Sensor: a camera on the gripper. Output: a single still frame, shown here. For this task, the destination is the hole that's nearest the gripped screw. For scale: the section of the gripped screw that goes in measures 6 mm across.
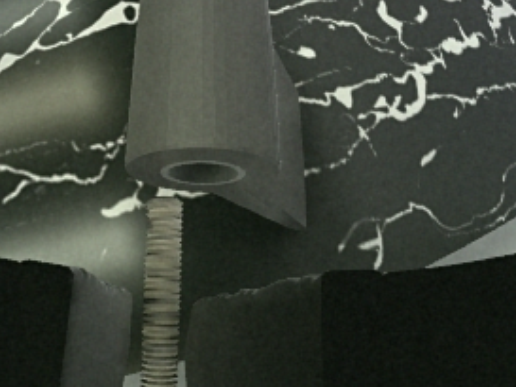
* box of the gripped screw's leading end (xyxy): [147, 194, 182, 203]
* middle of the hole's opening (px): (202, 173)
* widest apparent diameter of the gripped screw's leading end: 36 px
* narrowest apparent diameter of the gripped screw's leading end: 9 px

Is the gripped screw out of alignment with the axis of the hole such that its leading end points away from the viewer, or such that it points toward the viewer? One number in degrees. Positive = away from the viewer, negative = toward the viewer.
+2

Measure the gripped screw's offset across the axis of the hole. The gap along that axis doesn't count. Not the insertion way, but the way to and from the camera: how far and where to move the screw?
1.9 mm closer to the camera

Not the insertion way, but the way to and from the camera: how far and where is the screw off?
1.9 mm too far from the camera
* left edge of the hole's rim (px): (166, 172)
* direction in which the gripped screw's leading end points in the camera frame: [0.03, -0.95, 0.31]
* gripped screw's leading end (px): (164, 199)
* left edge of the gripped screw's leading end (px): (146, 199)

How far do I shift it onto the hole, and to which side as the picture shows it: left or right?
6.1 mm to the right

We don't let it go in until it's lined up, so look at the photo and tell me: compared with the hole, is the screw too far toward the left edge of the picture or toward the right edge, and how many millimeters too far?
Toward the left edge, 6.1 mm
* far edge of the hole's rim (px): (201, 183)
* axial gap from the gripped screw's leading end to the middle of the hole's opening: 4.1 mm
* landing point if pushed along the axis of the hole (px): (165, 175)
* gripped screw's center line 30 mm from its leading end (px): (158, 382)
